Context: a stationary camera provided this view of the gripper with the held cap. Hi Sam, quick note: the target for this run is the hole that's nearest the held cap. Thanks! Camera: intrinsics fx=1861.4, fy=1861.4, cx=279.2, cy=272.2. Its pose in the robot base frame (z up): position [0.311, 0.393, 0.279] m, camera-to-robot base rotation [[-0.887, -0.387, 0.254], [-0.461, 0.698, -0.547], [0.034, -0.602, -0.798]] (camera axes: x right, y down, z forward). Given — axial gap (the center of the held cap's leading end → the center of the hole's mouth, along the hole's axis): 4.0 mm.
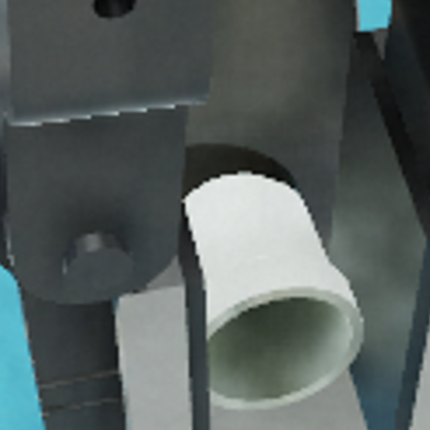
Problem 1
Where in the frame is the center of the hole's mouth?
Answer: [198, 213]

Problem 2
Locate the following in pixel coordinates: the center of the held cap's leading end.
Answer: [230, 218]

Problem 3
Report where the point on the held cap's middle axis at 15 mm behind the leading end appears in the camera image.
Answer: [270, 335]

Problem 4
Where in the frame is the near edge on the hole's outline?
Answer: [187, 145]

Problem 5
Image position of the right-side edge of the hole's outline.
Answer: [303, 197]

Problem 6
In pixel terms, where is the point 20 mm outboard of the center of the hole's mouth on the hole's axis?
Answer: [223, 380]

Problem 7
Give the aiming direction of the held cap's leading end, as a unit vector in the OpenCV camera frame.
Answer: [-0.26, -0.73, 0.63]

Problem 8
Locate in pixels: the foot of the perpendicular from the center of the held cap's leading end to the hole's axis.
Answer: [203, 245]

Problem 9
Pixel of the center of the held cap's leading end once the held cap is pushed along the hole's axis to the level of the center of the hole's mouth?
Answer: [225, 186]

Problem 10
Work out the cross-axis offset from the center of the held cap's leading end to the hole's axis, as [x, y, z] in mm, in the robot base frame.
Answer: [2.1, 1.5, -3.9]

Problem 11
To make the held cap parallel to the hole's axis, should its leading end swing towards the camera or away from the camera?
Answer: Towards

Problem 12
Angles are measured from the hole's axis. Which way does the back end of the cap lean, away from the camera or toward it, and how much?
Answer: Toward the camera, 4 degrees.

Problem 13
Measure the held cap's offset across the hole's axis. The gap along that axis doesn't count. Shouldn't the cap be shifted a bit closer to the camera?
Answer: No

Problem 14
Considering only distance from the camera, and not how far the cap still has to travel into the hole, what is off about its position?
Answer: It is too close to the camera

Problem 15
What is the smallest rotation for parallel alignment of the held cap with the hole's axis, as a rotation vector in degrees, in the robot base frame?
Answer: [-3, -2, -7]

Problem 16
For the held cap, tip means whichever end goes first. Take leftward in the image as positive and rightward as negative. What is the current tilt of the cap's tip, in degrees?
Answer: 7°

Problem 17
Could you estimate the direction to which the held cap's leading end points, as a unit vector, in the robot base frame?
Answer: [0.67, -0.74, -0.07]
